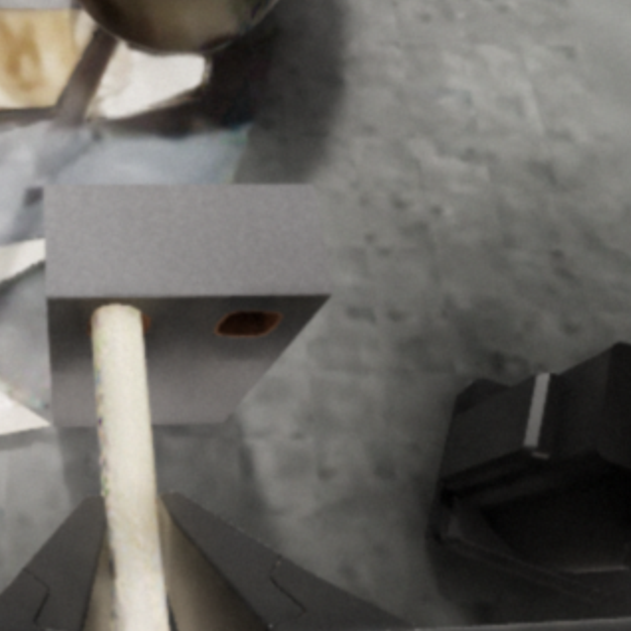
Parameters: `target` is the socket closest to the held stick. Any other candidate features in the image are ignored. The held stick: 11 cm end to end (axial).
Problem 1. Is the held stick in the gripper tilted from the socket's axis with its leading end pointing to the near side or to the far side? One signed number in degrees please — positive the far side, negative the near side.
-0.5
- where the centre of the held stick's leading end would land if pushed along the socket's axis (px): (115, 312)
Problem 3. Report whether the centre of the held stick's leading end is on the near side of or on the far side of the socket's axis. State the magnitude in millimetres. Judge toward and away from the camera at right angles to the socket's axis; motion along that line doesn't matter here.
near side, 6.8 mm
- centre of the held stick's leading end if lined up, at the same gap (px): (118, 326)
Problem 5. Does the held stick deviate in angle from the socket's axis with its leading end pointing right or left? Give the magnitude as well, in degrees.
left, 0.6 degrees
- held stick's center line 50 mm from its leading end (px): (131, 528)
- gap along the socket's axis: 0.1 mm
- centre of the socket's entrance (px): (118, 326)
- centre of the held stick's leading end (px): (115, 312)
